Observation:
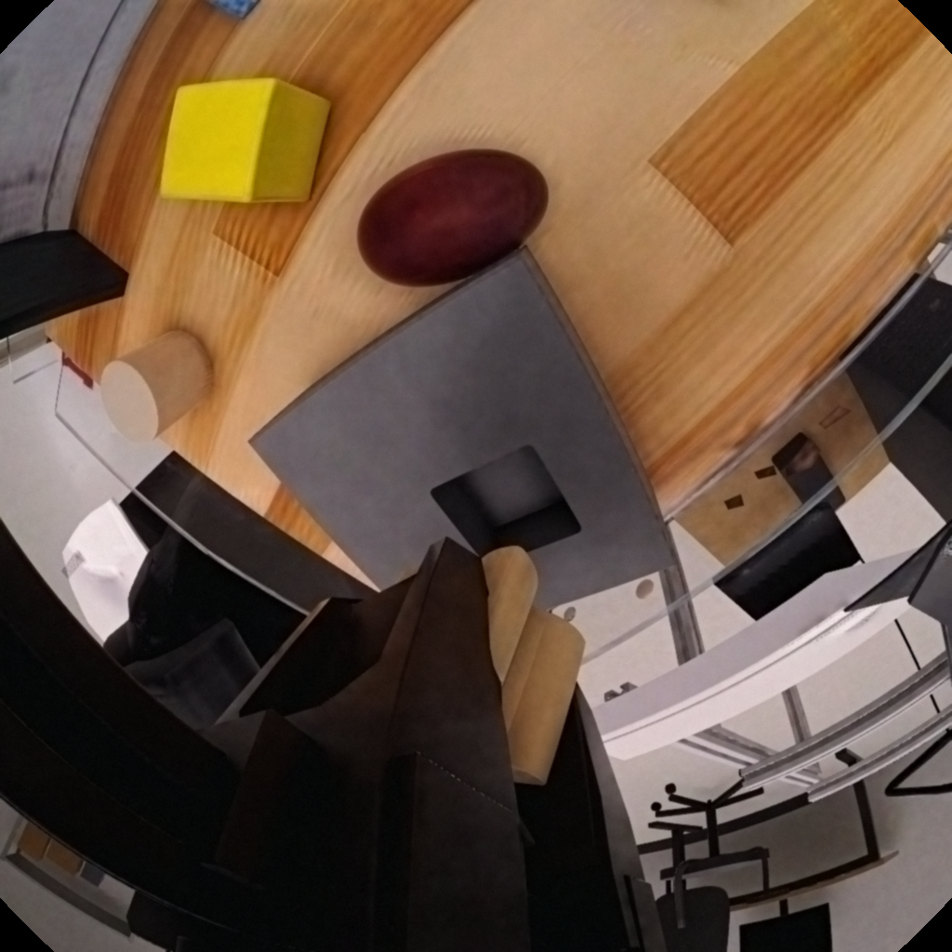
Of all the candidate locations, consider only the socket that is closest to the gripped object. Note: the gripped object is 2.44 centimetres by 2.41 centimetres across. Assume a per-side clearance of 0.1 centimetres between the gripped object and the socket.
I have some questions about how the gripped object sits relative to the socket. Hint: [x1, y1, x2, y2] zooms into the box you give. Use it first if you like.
[320, 370, 760, 810]
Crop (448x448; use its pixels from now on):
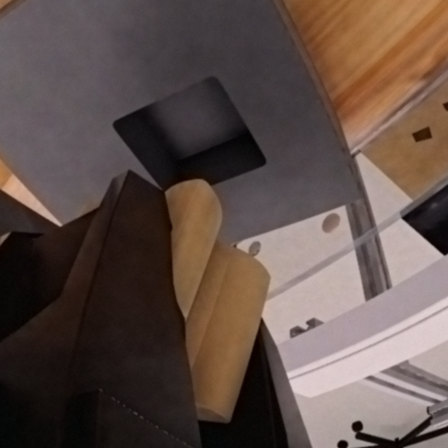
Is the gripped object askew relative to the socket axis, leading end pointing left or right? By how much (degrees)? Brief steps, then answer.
Leading end at [177, 242]
10 mm back along its center line: [155, 292]
If it were straight, that would be at [169, 293]
The difference has a component of 14.2 px left
At about 6.78 px/mm, that's 14.2 / 6.78 = 2.1 mm
Its back end leans asin(2.1 / 10) = 12° that way, so its leading end points right
Answer: Right, 12°
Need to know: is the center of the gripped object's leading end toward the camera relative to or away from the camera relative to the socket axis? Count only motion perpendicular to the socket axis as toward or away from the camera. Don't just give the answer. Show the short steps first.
Leading end at [177, 242], socket at [190, 144]
Gap along the axis ≈ 31.6 mm
Pushed straight in, it lands at [192, 129]
Its miss has a component of 14.6 px toward the camera
Scale that way ≈ 3.66 px/mm
Offset = 14.6 / 3.66 = 4.0 mm
Answer: Toward
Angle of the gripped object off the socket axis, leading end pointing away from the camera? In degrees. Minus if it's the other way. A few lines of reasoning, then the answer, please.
Leading end at [177, 242]
10 mm back along its center line: [155, 292]
If it were straight, that would be at [169, 293]
The difference has a component of 2.6 px away from the camera
At about 3.58 px/mm, that's 2.6 / 3.58 = 0.7 mm
Its back end leans asin(0.7 / 10) = 4° that way, so its leading end points toward the camera
Answer: -4
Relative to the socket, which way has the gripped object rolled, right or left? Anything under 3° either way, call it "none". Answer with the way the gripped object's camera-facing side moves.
none
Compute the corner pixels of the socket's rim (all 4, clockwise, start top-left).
[109, 122], [214, 73], [269, 163], [170, 200]
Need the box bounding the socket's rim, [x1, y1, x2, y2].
[109, 73, 269, 200]
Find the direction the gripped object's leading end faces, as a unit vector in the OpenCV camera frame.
[0.34, -0.56, 0.75]
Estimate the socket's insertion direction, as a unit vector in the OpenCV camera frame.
[0.14, -0.54, 0.83]
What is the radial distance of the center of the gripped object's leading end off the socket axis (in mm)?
4.0 mm
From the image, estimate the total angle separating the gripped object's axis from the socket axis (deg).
13°
